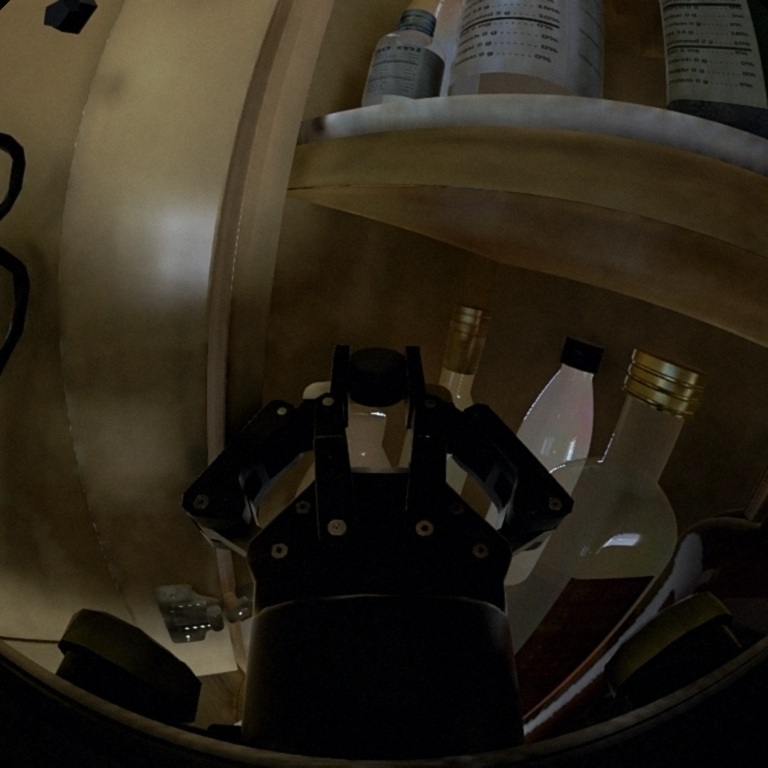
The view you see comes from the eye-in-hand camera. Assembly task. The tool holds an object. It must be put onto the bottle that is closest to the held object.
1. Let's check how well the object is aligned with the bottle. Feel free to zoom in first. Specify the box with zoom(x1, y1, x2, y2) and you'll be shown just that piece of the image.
zoom(320, 350, 430, 460)
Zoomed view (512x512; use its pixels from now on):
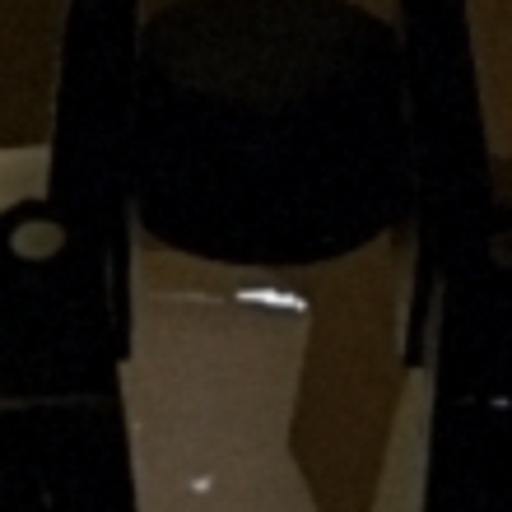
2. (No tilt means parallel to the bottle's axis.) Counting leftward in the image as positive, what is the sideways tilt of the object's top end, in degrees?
8°
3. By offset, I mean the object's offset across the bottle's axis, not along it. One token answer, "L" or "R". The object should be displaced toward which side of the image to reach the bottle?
L
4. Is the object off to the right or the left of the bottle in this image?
The right
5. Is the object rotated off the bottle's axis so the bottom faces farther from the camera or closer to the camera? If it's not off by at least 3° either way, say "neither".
farther
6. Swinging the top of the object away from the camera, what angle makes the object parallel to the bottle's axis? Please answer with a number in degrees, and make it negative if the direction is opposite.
11
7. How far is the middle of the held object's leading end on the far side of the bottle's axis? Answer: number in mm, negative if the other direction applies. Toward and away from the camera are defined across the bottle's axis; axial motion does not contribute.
0.3
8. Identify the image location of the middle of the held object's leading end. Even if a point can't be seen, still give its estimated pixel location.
(262, 195)
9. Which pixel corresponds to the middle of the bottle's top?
(201, 296)
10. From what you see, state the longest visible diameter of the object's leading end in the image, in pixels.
270 px
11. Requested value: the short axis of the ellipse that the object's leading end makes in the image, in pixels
137 px
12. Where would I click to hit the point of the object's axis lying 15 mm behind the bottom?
(266, 73)
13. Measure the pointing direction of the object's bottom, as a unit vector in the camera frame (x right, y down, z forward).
[-0.04, 0.87, 0.49]
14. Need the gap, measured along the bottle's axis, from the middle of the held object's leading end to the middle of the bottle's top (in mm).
13.1 mm
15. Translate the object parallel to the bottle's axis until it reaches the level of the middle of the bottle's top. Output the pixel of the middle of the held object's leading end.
(243, 302)
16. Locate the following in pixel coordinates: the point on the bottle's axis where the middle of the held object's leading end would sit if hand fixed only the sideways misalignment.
(220, 188)
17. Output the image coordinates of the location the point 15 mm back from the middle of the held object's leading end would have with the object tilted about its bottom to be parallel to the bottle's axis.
(286, 66)
